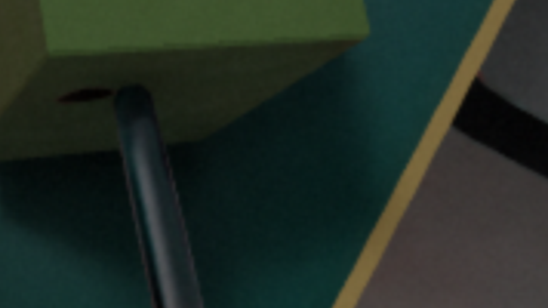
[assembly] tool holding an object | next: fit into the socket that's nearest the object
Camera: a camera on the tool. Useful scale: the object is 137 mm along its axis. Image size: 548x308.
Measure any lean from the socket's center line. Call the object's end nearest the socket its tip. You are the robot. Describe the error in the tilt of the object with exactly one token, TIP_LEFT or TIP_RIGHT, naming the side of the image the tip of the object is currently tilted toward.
TIP_LEFT
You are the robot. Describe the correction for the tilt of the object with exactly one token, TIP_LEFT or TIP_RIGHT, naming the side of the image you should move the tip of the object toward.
TIP_RIGHT
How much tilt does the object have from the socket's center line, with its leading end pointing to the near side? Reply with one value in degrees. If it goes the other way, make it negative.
-4
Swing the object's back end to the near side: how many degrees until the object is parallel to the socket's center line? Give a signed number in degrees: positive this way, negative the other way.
-4
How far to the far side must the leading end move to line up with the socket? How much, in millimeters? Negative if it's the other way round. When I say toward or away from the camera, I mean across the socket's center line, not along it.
2.3
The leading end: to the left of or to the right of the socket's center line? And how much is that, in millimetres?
right, 6.2 mm
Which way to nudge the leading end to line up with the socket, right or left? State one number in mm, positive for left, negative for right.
6.2
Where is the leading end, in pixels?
(130, 88)
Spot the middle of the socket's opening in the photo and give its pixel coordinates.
(85, 96)
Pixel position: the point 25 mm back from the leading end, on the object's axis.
(170, 267)
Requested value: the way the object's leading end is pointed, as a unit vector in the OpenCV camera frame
[-0.23, -0.95, 0.23]
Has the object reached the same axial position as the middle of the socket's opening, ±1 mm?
yes
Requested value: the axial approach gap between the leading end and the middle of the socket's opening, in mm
0.6 mm
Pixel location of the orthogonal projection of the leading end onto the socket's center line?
(86, 100)
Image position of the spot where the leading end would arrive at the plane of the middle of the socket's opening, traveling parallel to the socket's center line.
(129, 84)
